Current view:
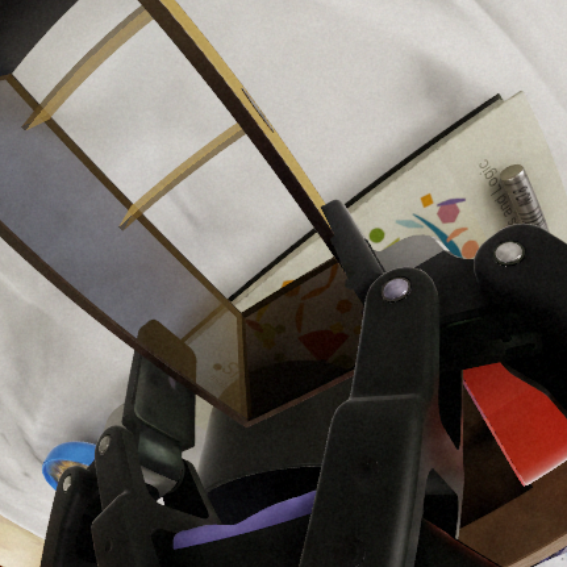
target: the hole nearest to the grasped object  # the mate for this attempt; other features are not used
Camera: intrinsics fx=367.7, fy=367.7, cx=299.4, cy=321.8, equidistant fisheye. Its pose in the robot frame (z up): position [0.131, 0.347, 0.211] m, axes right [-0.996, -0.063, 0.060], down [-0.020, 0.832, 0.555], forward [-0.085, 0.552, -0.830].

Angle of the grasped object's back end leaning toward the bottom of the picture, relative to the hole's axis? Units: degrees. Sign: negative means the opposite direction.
+9
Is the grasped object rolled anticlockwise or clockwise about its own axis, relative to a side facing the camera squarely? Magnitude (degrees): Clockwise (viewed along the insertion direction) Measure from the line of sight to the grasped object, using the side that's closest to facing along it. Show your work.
Across its leading end, its midline runs from [242, 366] to [376, 291]
Square to the camera, that would run from [247, 384] to [365, 278]
So it's rolled about 19° clockwise
Answer: Clockwise, 19 degrees
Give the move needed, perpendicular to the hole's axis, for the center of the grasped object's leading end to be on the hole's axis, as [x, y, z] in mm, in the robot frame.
[-6.7, -6.3, 7.8]
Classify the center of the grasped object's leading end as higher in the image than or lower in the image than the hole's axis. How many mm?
Higher, 7.0 mm
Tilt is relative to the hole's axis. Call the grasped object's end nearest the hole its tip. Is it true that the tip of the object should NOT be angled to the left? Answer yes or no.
yes
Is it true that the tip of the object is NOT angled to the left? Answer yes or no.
no
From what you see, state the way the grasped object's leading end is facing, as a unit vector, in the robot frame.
[-0.58, 0.80, -0.16]
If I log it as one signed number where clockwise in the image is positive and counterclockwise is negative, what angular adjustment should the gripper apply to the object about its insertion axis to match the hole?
-2°
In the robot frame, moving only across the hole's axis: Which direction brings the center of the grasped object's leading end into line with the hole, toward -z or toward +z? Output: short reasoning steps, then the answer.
Move to the right ≈ 9.8 mm, along [-0.73, -0.68, 0.08]
Move toward the bottom of the picture ≈ 7.0 mm, along [0.06, 0.05, 1.00]
z: 9.8 × 0.08 + 7.0 × 1.0 = 7.8 mm
Answer: +z
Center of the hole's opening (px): [468, 474]
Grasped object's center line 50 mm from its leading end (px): [221, 236]
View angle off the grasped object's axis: 50 degrees
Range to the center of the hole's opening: 24.1 cm
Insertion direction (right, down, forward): [0.64, 0.62, 0.46]
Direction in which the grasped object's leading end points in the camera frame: [0.52, 0.58, 0.62]
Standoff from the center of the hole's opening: 146.7 mm
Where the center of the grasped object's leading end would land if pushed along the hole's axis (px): [451, 471]
